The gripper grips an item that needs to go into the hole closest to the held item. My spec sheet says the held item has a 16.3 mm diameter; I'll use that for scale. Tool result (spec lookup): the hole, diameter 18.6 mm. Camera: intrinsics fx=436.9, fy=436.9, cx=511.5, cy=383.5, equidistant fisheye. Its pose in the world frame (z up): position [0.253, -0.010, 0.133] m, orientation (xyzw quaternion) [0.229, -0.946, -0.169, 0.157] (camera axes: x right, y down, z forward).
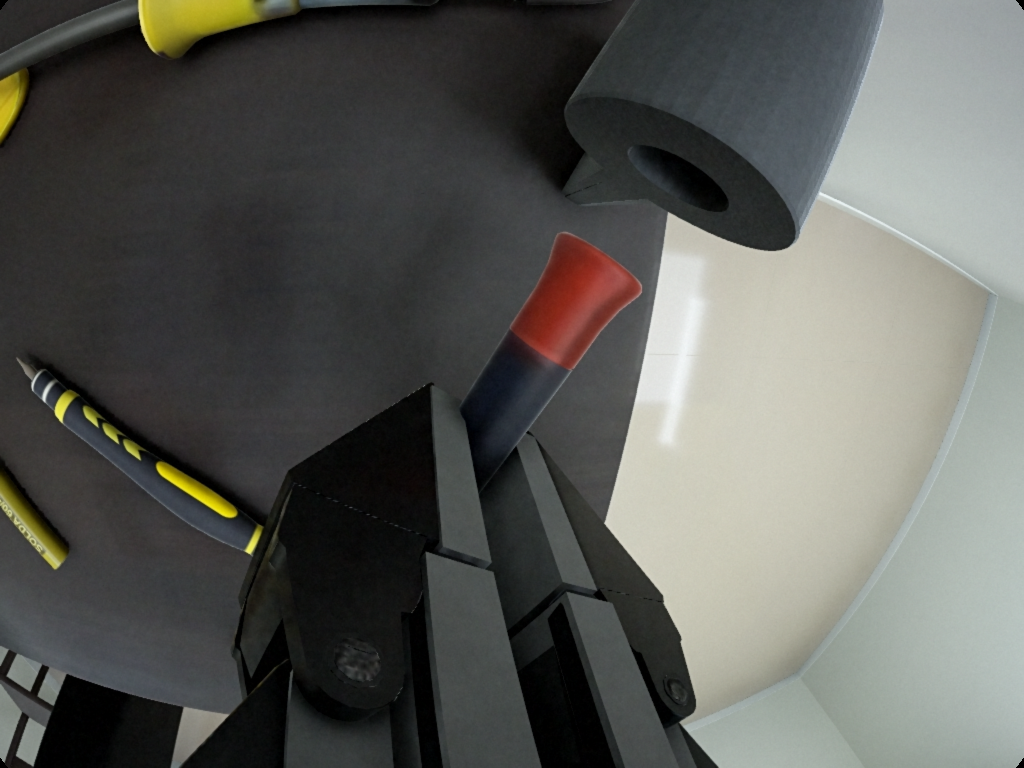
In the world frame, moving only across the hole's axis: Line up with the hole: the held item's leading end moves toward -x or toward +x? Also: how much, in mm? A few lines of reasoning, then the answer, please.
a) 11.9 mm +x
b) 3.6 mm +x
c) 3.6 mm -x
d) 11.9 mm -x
Move to the right ≈ 4.1 mm, along [-0.90, 0.00, 0.44]
Move further from the camera ≈ -0.2 mm, along [-0.44, 0.00, -0.90]
x: 4.1 × -0.9 + -0.2 × -0.44 = -3.6 mm
Final answer: c
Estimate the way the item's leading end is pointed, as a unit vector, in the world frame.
[-0.08, -1.00, 0.01]
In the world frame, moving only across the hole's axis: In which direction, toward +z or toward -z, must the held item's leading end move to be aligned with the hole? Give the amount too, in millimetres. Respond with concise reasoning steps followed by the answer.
Move to the right ≈ 4.1 mm, along [-0.90, 0.00, 0.44]
Move further from the camera ≈ -0.2 mm, along [-0.44, 0.00, -0.90]
z: 4.1 × 0.44 + -0.2 × -0.9 = 2.0 mm
Final answer: 2.0 mm +z
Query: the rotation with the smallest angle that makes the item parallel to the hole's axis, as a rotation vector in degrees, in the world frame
[0, 0, 4]
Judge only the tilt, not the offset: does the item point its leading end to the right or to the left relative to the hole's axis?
right
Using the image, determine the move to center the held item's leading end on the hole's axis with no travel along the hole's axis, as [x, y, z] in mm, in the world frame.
[-3.6, 0.0, 2.1]
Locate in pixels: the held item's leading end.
(602, 259)
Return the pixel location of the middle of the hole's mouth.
(677, 179)
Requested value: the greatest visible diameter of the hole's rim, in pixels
115
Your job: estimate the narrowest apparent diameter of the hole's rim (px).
37
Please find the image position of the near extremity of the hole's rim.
(689, 162)
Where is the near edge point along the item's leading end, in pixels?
(604, 252)
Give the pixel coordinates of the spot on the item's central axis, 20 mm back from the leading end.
(532, 360)
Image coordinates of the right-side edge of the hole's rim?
(726, 210)
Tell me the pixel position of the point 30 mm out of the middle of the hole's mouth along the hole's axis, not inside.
(587, 335)
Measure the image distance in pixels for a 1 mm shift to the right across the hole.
6.2
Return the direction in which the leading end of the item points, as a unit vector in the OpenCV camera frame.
[0.55, -0.80, -0.22]
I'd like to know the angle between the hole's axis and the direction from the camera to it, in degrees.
70
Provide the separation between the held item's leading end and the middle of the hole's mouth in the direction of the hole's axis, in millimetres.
18.2
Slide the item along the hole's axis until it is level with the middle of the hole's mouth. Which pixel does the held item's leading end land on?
(655, 167)
